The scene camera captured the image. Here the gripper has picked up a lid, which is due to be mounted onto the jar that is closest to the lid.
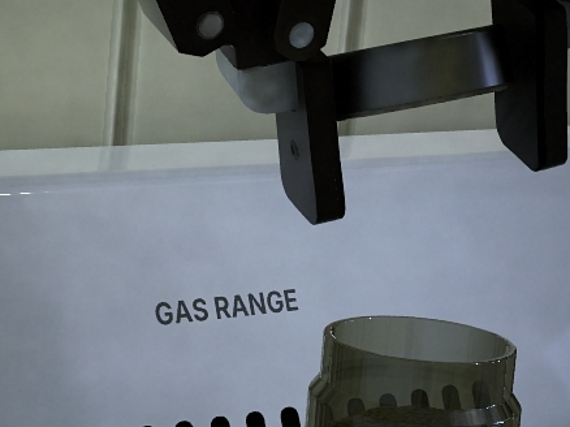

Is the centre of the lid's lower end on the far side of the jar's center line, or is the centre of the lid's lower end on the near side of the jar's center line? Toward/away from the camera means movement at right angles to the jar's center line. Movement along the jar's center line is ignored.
Far side

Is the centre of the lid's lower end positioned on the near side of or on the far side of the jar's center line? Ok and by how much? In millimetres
18.2 mm to the far side

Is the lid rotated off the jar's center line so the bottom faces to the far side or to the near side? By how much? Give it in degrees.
6° to the near side

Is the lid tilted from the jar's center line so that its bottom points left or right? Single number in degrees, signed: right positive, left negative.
16

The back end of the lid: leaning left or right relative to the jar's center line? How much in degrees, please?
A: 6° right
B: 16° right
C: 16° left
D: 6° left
C

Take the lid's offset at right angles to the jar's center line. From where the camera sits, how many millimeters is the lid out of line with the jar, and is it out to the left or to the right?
7.0 mm, to the left

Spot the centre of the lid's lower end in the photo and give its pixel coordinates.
(409, 106)

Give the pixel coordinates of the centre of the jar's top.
(420, 338)

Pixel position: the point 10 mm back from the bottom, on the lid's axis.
(401, 59)

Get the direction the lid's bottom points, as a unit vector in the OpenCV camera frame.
[0.19, 0.98, 0.09]

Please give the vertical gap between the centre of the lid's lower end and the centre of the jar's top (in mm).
45.9

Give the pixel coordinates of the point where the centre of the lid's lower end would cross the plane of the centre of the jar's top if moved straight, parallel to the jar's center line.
(389, 315)
